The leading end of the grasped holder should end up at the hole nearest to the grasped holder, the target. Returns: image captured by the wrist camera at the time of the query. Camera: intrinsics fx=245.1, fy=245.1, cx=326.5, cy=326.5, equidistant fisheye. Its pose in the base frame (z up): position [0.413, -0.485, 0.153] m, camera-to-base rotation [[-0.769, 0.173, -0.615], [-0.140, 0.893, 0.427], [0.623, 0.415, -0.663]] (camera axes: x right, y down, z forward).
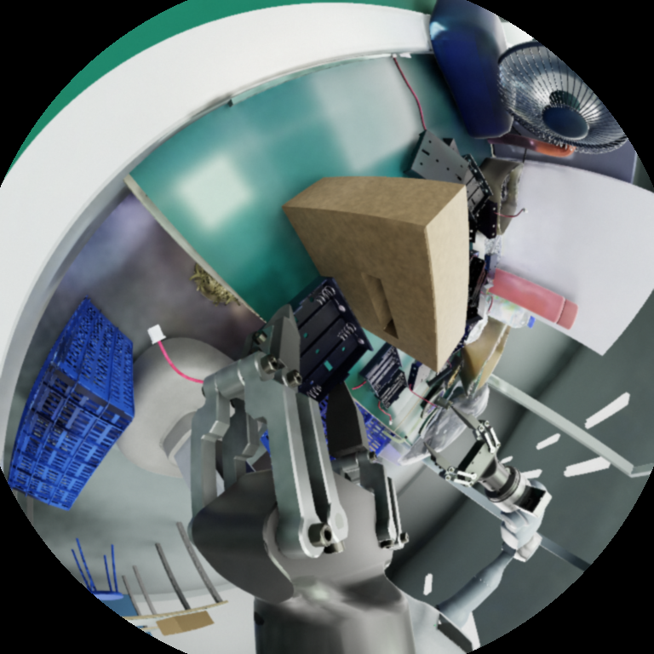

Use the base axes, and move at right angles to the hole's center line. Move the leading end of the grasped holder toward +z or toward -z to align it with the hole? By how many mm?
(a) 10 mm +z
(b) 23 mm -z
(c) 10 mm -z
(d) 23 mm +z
a
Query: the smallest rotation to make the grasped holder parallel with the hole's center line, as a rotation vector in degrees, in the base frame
[-2, 3, 5]
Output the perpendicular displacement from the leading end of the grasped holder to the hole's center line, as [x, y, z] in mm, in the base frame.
[-5.8, 7.0, 9.9]
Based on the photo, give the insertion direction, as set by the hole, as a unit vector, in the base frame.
[-0.77, -0.64, 0.00]
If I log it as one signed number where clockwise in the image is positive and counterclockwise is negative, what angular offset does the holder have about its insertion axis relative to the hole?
-13°
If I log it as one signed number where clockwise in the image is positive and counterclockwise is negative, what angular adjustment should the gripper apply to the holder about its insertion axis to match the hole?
13°
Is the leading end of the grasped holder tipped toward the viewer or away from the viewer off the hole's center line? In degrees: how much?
6° away
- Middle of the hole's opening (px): [381, 309]
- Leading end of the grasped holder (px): [349, 314]
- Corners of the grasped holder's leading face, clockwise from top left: [319, 274], [334, 276], [374, 349], [359, 343]
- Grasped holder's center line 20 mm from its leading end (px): [328, 335]
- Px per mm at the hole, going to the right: 1.5
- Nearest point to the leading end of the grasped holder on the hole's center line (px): [363, 329]
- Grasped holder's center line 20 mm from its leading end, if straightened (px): [328, 336]
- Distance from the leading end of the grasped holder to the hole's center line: 13 mm
